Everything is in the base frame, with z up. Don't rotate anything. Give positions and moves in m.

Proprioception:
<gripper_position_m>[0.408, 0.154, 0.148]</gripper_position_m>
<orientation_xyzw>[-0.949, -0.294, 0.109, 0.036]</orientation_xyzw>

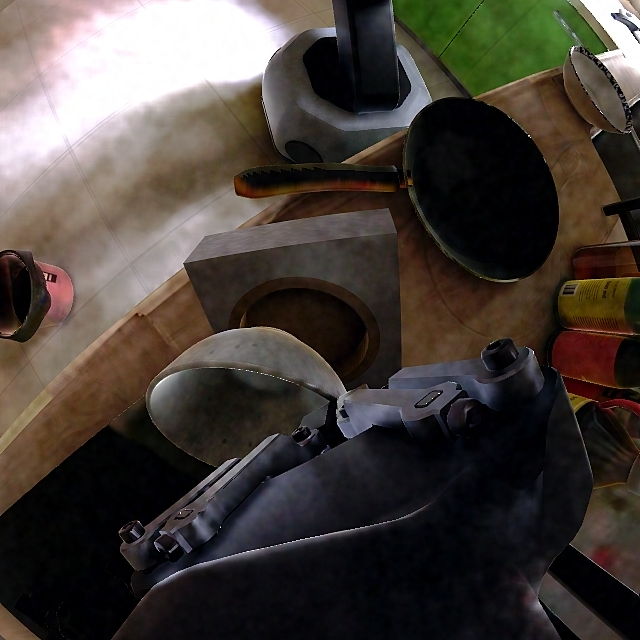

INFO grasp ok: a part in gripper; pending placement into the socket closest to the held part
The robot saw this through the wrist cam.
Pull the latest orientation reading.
[-0.949, -0.294, 0.109, 0.036]
